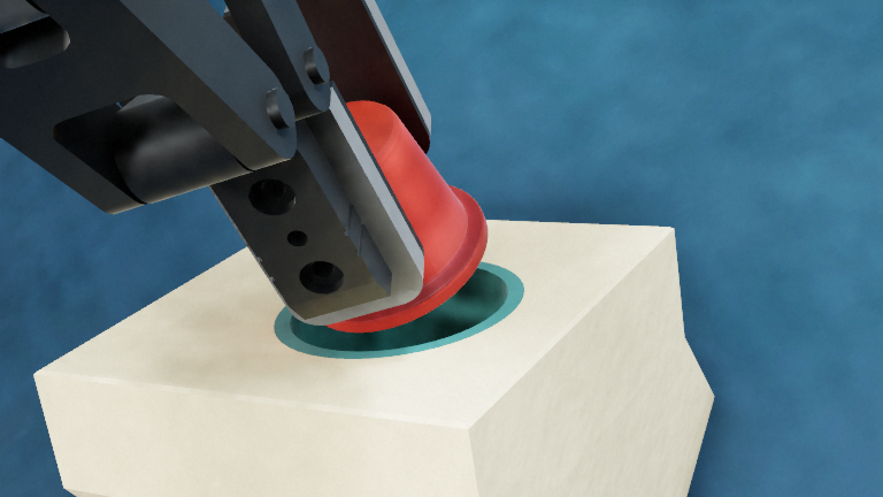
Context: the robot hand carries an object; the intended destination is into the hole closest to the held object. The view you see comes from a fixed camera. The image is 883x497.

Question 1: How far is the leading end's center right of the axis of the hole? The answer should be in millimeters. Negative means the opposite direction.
0.6

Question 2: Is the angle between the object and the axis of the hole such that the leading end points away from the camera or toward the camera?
away

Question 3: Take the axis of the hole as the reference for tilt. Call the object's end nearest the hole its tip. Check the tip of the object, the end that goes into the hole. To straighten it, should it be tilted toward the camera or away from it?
Toward the camera

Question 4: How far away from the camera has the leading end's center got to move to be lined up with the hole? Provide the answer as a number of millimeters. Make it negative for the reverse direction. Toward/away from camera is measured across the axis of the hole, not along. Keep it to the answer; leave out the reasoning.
0.2

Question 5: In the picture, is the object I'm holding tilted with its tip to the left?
No

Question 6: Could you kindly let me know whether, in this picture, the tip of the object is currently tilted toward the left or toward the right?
The tip is tilted toward the right.

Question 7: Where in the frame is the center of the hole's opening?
[398, 304]

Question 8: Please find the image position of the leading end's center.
[394, 259]

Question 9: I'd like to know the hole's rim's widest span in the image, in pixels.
221 px

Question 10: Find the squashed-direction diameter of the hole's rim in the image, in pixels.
80 px

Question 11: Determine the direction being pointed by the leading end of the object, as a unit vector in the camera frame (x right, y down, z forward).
[0.36, 0.71, 0.60]

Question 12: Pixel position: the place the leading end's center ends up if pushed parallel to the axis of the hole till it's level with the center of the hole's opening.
[402, 304]

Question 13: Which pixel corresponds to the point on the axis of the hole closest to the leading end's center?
[391, 260]
